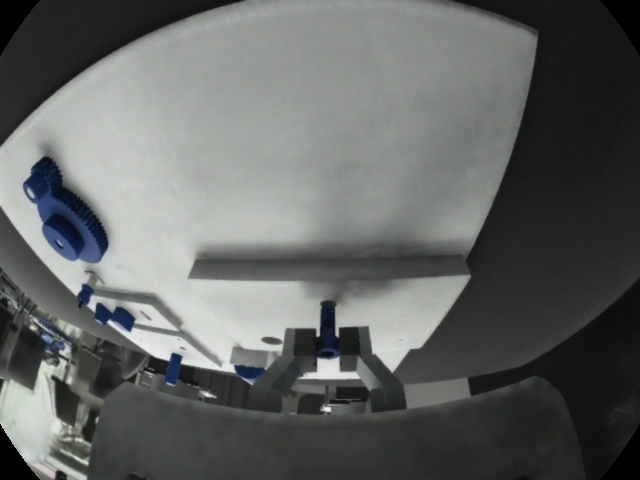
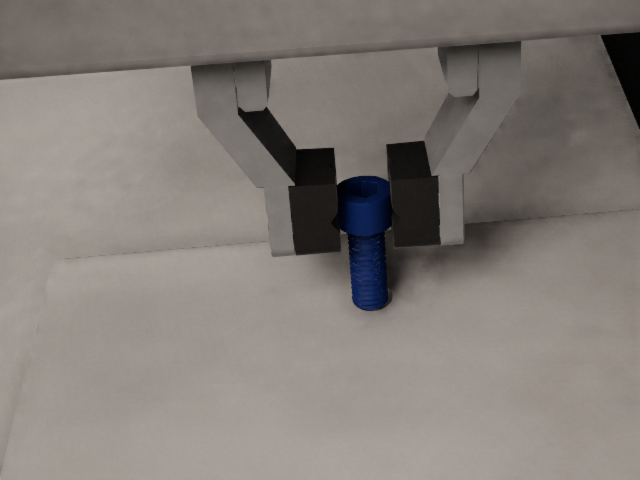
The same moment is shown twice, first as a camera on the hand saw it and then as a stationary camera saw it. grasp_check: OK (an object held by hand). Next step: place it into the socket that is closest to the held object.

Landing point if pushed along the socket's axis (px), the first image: [327, 306]
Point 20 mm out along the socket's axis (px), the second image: [366, 227]
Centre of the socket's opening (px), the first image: [328, 304]
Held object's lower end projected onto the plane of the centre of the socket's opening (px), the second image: [370, 304]
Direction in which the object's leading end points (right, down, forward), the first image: [0.02, -0.60, 0.80]
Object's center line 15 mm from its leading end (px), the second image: [366, 241]
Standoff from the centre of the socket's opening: 0.0015 m
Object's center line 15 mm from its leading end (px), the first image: [327, 332]
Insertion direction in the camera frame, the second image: [0.10, 0.76, 0.64]
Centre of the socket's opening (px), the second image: [372, 296]
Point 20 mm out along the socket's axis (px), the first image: [327, 338]
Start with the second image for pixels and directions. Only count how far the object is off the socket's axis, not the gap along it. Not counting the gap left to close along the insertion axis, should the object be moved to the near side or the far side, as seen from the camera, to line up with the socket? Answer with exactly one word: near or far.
far
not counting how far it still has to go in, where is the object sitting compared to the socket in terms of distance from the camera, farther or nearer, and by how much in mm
nearer, 2.5 mm
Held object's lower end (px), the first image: [327, 309]
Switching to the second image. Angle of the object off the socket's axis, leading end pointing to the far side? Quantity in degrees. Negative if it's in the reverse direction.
-9.1
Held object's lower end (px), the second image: [370, 299]
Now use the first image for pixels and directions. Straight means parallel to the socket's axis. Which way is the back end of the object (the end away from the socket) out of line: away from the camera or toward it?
Toward it
